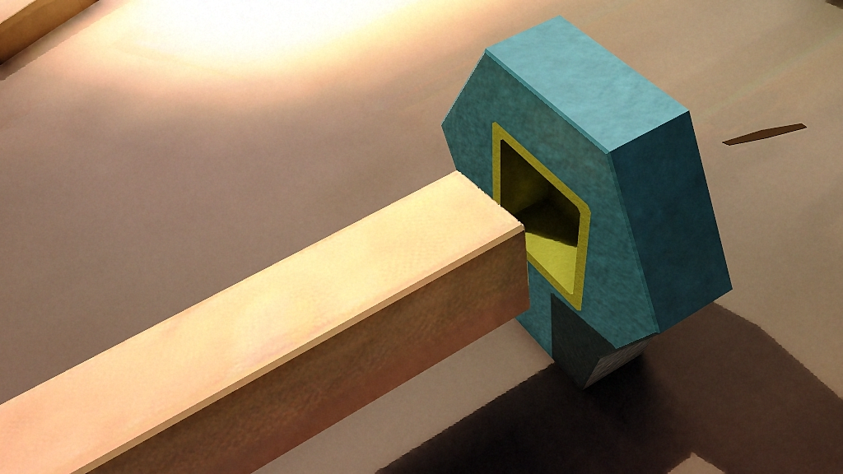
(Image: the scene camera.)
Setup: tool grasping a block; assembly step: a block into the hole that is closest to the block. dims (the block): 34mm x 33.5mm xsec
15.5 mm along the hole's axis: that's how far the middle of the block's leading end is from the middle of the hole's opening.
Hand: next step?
Roll the block 6° clockwise, as seen from its back end. Then push it straight in.

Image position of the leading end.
(494, 238)

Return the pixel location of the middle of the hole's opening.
(536, 217)

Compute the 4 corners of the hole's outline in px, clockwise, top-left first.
(500, 136), (580, 210), (572, 296), (500, 223)

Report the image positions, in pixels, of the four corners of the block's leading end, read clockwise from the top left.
(456, 167), (526, 225), (532, 310), (467, 250)

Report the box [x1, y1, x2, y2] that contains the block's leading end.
[456, 167, 532, 310]

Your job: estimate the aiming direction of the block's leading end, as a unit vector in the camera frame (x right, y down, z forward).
[0.83, -0.44, 0.33]

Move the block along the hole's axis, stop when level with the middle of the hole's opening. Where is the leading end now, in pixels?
(536, 216)

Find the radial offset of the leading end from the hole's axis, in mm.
0 mm
